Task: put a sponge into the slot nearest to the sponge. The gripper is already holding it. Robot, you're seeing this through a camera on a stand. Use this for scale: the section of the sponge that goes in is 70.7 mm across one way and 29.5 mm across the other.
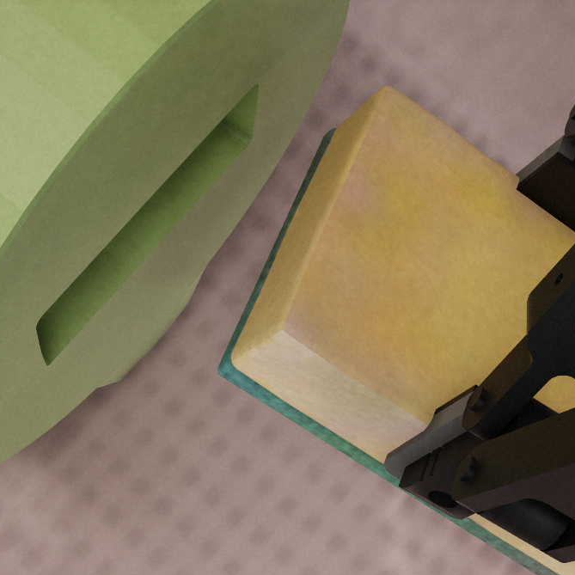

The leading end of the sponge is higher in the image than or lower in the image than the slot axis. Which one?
higher

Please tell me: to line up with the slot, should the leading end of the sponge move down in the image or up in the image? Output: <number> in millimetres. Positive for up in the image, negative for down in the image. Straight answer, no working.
-20.3

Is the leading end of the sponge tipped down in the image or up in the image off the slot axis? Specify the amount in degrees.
4.1° down

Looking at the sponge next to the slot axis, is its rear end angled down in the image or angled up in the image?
up

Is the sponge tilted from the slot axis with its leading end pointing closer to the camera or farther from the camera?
closer

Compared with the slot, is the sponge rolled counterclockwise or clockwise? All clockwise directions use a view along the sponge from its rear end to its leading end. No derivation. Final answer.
clockwise

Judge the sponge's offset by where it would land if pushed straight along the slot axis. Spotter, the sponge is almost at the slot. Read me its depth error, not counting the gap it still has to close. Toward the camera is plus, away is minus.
-5.6 mm

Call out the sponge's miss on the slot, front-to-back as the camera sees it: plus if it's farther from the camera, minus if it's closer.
+5.6 mm
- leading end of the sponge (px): (300, 221)
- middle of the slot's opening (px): (151, 225)
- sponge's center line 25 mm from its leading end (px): (392, 284)
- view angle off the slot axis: 75.3°
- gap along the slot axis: 24.1 mm
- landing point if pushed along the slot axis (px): (214, 154)
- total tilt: 24.0°
